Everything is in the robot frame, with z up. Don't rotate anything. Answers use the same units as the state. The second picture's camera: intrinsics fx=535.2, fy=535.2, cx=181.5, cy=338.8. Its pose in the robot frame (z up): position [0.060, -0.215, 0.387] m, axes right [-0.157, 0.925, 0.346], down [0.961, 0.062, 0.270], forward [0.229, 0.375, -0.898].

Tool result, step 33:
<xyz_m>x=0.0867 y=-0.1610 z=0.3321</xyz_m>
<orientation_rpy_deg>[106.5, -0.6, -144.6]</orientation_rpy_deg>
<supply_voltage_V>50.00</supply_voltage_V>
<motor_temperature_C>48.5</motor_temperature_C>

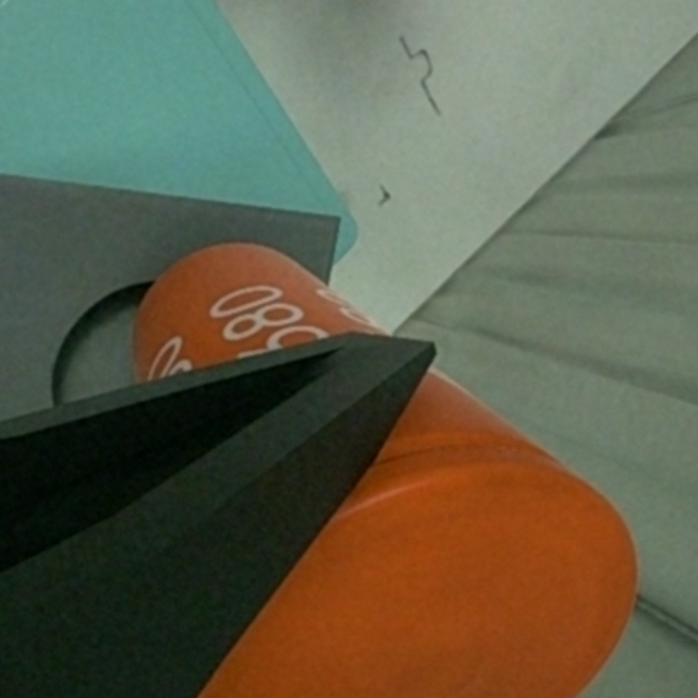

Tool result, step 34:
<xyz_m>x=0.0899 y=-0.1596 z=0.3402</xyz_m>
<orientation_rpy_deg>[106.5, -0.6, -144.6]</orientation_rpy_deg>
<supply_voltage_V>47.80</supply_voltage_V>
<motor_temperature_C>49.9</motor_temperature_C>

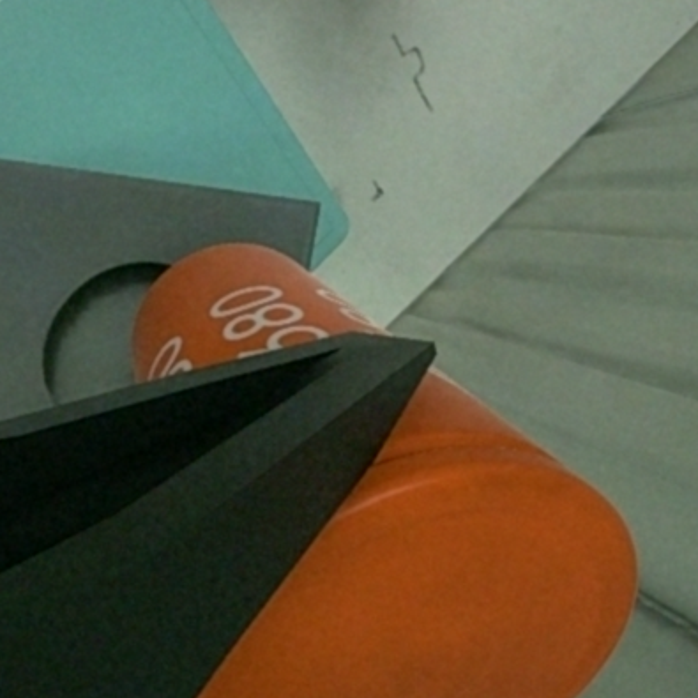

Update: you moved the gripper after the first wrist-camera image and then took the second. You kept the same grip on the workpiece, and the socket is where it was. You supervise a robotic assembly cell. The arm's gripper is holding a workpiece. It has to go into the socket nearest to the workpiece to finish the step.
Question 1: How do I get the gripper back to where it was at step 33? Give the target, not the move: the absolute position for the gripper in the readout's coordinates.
x=0.0867 y=-0.1610 z=0.3321
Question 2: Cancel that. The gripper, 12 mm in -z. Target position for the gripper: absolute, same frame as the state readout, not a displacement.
x=0.0899 y=-0.1596 z=0.3282
